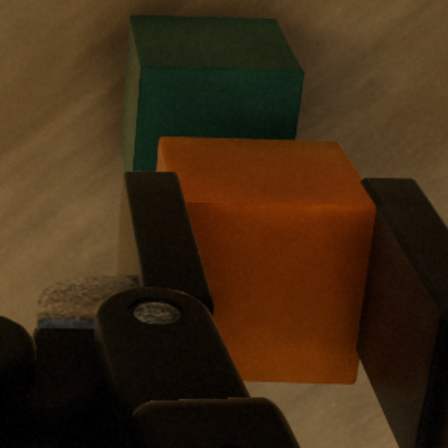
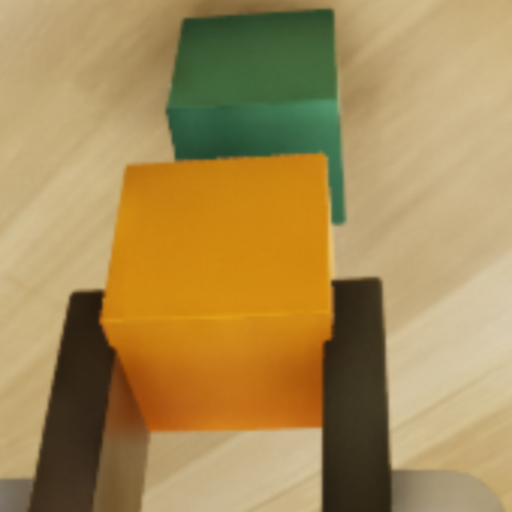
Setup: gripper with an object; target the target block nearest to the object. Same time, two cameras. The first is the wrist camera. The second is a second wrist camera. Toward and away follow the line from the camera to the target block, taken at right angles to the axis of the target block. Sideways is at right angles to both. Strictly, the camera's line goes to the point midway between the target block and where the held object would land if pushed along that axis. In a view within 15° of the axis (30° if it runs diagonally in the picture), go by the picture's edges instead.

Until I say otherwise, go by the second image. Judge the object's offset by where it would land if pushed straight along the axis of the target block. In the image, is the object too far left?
Yes

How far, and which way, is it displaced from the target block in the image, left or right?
3 mm left

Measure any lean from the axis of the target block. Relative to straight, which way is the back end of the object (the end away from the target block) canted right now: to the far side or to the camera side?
Far side

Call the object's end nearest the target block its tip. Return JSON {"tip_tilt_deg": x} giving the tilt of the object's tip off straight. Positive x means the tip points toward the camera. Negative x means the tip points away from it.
{"tip_tilt_deg": 5}

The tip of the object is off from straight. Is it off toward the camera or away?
toward

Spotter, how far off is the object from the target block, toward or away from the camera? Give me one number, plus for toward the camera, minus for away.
+4 mm
